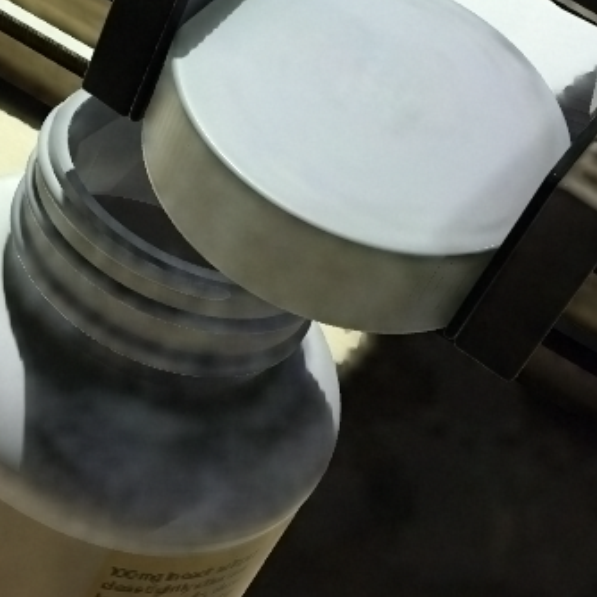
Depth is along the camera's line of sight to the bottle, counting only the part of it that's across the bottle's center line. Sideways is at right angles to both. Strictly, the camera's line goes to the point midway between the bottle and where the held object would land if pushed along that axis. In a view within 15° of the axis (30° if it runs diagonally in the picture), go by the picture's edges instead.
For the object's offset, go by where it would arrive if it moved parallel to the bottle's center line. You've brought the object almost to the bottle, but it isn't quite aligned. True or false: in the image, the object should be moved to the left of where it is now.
True
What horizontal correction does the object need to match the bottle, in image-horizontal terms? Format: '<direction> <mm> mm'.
left 12.0 mm
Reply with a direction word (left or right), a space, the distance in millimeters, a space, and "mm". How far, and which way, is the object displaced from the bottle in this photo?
right 12.0 mm
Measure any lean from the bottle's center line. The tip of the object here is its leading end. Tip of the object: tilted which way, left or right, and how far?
3° to the right
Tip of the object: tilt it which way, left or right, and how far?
3° to the left
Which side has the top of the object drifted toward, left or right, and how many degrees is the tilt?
Left, 3°
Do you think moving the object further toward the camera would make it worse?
Yes
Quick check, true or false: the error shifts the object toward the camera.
True
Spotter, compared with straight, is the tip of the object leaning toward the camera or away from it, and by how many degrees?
Away from the camera, 11°
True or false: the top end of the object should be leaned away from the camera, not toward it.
True
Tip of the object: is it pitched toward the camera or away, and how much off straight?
Away, 11°
